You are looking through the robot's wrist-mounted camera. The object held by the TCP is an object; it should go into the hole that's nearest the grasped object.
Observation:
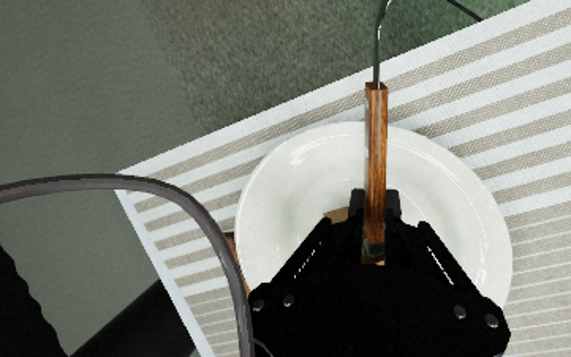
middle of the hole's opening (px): (375, 245)
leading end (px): (374, 236)
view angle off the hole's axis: 54°
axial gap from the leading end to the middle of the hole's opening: 4 mm
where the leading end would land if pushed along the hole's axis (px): (375, 242)
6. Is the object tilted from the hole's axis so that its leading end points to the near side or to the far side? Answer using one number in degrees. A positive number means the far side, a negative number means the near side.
18
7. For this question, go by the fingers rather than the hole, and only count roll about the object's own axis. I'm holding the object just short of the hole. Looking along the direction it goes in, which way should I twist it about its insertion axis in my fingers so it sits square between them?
Clockwise
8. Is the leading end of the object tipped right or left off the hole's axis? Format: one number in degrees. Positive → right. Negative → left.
-10
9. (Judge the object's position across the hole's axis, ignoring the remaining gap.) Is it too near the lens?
No
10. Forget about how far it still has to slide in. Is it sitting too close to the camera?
No
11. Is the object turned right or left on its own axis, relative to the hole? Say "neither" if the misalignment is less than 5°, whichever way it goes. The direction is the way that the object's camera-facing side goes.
neither
